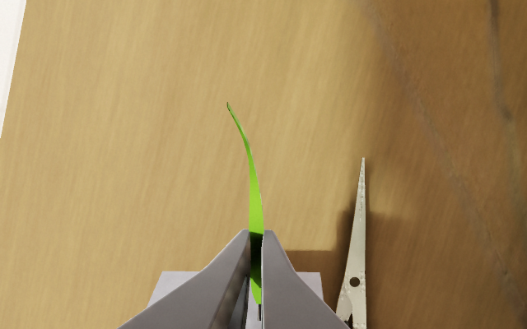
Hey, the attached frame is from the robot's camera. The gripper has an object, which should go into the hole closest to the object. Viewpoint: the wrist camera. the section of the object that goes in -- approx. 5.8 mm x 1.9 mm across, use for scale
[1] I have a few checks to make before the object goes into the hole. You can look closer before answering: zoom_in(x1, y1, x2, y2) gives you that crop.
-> zoom_in(200, 209, 320, 329)
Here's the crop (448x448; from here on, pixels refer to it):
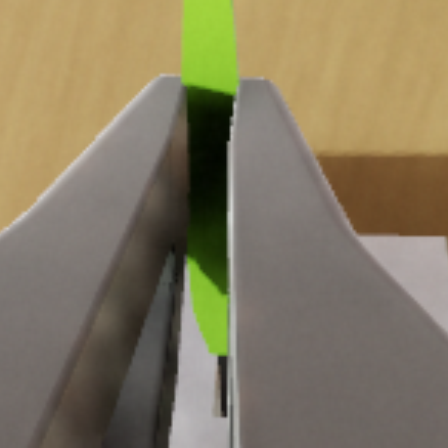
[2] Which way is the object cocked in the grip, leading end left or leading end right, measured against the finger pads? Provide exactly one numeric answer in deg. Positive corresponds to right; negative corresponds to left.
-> 2
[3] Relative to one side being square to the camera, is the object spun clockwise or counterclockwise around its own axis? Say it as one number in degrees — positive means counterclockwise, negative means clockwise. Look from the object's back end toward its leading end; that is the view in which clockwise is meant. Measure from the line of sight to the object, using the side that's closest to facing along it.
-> -4
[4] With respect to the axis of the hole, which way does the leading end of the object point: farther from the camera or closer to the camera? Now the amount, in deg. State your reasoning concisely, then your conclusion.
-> If it were straight, the object would be seen about 42° from end-on
It's seen about 34° from end-on
Its back end leans 42 - 34 = 8° closer to the camera, so its leading end points farther from the camera
=> farther, 8°
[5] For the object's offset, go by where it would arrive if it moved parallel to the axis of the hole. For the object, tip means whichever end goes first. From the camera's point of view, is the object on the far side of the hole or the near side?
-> The far side
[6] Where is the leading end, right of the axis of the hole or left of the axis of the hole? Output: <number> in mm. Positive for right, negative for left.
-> -5.0
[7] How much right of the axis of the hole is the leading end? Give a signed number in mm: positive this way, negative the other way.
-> -5.0
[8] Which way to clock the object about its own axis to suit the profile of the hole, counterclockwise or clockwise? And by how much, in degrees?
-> clockwise, 2°
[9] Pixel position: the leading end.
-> (220, 346)
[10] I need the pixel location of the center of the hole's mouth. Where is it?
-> (271, 384)
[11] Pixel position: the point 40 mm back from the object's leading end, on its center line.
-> (201, 56)
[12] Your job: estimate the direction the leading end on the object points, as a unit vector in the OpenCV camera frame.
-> [0.03, 0.83, 0.55]
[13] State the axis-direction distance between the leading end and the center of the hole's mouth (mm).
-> 3.7 mm
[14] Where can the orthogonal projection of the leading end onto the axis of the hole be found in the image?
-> (270, 359)
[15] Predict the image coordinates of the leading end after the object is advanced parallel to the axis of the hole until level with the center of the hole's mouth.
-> (222, 371)
